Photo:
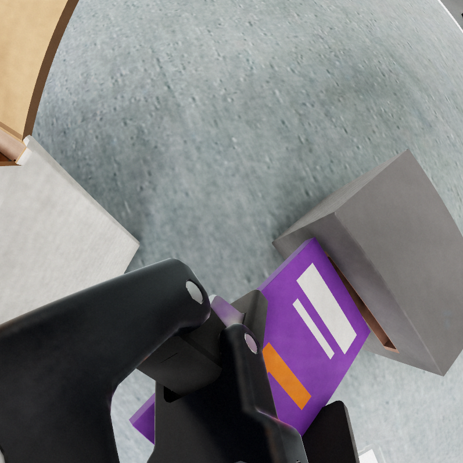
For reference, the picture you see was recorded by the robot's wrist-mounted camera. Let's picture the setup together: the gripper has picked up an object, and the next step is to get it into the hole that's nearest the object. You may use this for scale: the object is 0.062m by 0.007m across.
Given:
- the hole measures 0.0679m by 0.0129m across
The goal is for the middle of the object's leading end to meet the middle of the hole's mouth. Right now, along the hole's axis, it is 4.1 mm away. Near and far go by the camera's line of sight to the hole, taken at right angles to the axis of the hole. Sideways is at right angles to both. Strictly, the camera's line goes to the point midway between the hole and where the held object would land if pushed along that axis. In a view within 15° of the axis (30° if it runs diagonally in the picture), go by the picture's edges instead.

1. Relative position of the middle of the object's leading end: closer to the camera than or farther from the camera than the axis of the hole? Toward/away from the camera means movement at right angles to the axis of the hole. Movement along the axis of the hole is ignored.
closer
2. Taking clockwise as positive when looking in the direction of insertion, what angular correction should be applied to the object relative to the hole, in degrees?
-7°
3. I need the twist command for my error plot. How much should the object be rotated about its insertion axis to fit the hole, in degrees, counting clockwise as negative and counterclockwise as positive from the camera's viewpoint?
7°
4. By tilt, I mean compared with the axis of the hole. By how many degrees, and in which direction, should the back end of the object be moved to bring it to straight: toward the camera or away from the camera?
20°, away from the camera
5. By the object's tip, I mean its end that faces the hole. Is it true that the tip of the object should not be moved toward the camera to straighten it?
No
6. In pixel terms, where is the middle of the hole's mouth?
(360,305)
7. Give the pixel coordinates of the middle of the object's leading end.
(340,288)
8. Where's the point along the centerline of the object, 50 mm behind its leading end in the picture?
(287,359)
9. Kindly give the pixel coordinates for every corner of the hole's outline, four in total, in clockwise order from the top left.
(318,258), (329,256), (396,349), (383,345)
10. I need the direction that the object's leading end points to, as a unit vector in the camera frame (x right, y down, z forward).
[0.58, -0.62, 0.53]
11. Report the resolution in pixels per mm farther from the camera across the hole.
0.7
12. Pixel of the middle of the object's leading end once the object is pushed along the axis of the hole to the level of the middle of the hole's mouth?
(346,283)
